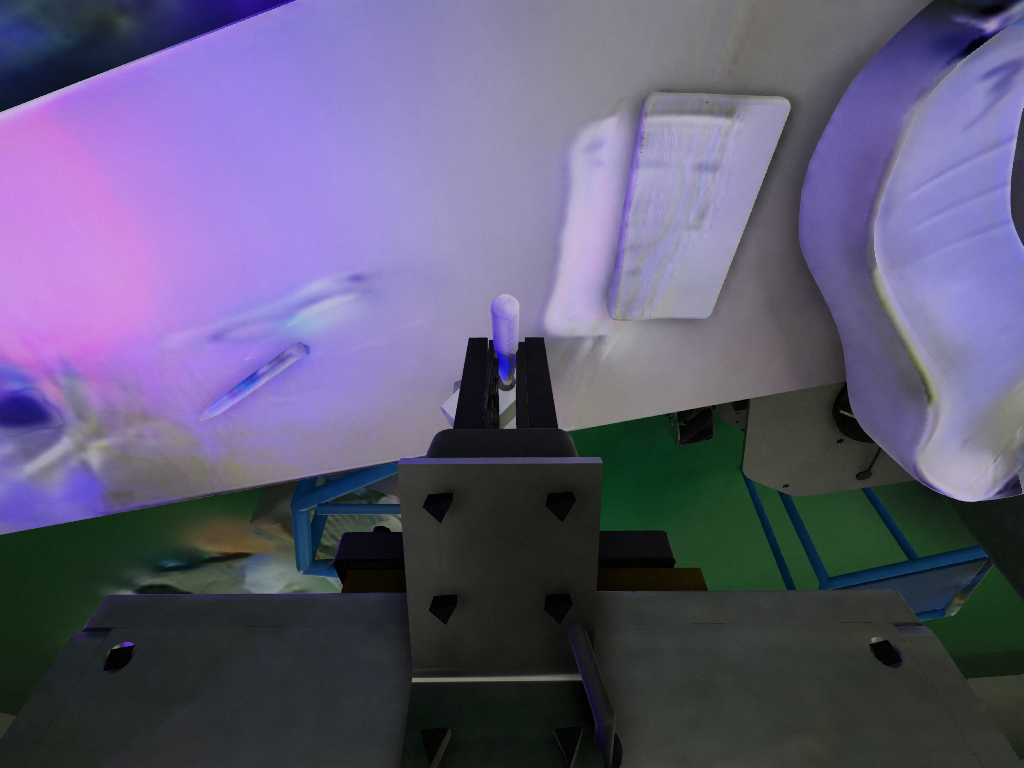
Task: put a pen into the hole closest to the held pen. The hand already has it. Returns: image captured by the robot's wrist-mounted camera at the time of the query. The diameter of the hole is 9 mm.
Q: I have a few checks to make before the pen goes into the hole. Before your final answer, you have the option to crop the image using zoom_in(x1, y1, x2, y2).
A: zoom_in(440, 340, 550, 450)
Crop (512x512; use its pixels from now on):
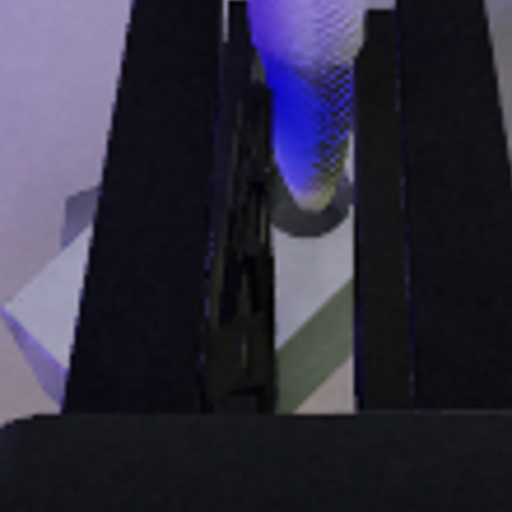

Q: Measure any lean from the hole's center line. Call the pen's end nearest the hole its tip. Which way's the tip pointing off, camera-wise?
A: Toward the camera.

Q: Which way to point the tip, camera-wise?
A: Away from the camera.

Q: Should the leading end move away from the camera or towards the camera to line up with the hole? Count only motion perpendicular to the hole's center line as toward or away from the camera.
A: away
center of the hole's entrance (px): (306, 194)
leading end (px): (312, 196)
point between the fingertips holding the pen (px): (310, 149)
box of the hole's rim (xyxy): [260, 150, 352, 238]
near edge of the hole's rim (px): (305, 239)
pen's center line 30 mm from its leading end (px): (309, 55)
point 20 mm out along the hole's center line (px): (308, 130)
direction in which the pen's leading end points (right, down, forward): [0.00, 0.34, 0.94]
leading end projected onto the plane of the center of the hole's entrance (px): (310, 265)
